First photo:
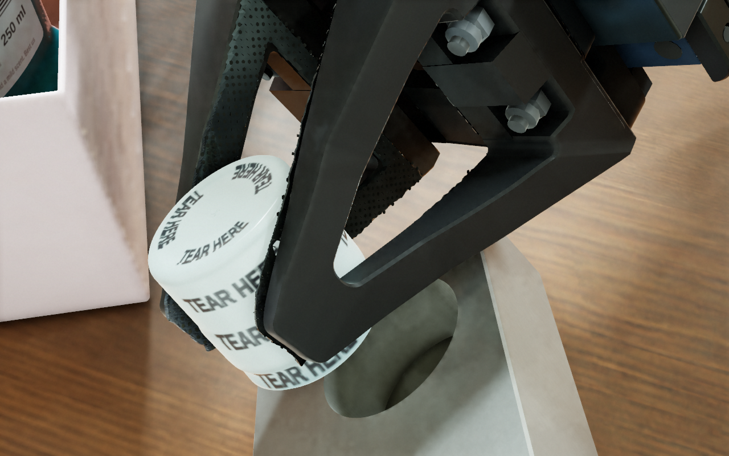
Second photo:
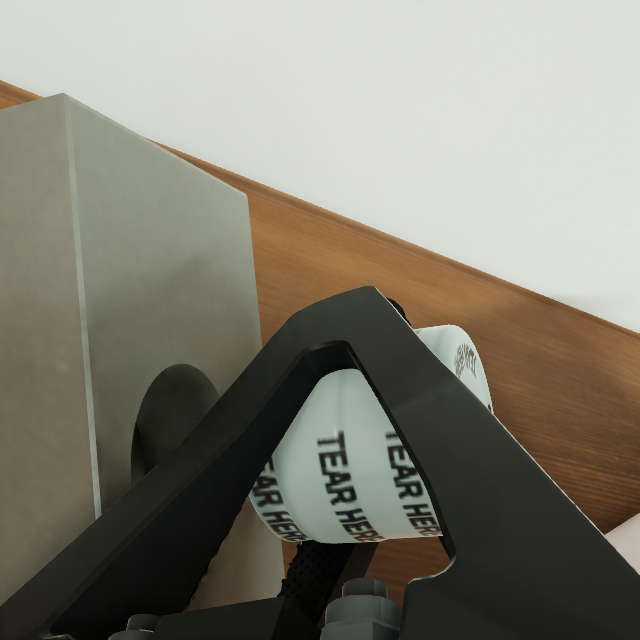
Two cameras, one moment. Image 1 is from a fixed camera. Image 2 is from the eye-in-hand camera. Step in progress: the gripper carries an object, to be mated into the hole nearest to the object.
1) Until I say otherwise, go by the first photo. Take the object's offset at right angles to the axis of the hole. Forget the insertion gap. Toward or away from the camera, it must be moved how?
Toward the camera
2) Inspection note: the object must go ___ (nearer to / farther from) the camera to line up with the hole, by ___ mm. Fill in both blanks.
Nearer to, 1.9 mm
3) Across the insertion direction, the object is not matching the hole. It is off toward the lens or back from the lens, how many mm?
Back from the lens, 1.9 mm.
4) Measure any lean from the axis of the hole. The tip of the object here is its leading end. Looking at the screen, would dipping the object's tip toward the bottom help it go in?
No
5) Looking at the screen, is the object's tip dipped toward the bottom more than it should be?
Yes
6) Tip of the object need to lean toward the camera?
Yes
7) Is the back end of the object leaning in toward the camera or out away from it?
toward
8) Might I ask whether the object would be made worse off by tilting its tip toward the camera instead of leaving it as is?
No
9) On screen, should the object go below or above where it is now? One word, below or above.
above
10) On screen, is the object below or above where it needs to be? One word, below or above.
below
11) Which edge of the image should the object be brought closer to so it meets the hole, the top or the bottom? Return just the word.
top
